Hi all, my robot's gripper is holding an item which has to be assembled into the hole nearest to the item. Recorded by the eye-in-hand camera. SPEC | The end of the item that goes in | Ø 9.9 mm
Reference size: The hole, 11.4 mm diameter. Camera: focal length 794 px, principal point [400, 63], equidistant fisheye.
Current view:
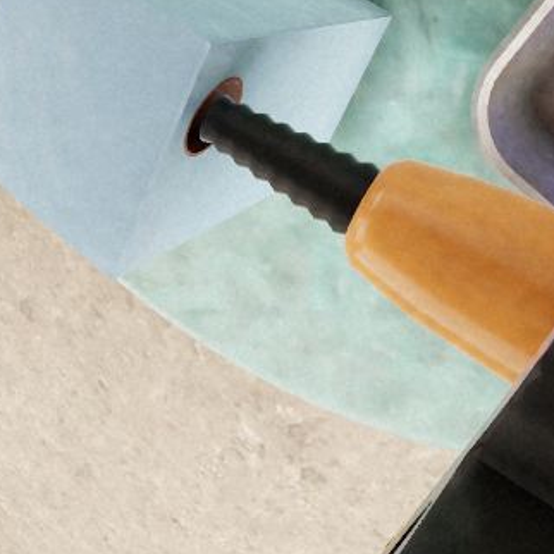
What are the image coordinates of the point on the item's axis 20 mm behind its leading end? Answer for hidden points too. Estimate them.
[343, 192]
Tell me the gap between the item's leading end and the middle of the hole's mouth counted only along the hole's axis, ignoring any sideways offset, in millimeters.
1
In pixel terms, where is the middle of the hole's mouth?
[214, 117]
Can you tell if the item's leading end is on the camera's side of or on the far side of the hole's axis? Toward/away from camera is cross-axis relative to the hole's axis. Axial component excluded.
camera's side
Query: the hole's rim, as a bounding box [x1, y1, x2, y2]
[186, 80, 240, 153]
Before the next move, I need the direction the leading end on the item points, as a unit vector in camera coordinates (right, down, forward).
[-0.87, -0.45, 0.20]
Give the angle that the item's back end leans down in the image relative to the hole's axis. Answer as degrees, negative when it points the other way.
-3
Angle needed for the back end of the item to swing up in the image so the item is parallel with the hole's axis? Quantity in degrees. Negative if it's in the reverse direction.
-3
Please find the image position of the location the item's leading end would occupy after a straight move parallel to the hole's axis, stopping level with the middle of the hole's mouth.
[205, 111]
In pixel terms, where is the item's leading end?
[212, 116]
